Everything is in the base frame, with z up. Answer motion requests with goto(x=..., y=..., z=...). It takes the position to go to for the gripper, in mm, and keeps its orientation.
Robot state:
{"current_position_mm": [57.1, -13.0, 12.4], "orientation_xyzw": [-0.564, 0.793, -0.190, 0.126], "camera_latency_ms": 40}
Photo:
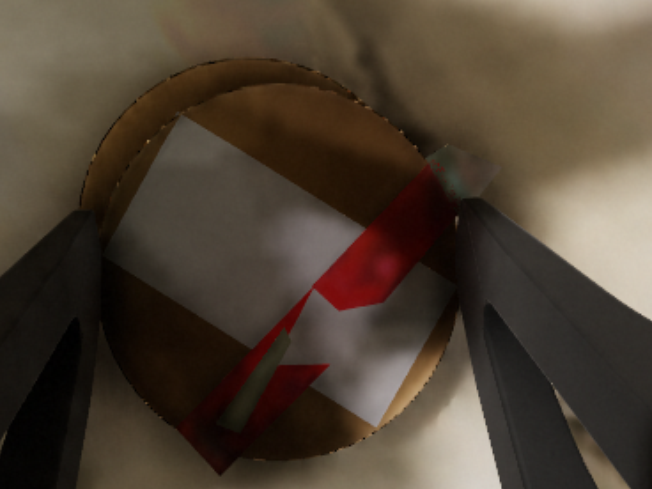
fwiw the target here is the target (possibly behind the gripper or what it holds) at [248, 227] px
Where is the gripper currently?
[57.1, -13.0, 12.4]

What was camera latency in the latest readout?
40 ms

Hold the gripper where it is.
goto(x=57.1, y=-13.0, z=12.4)
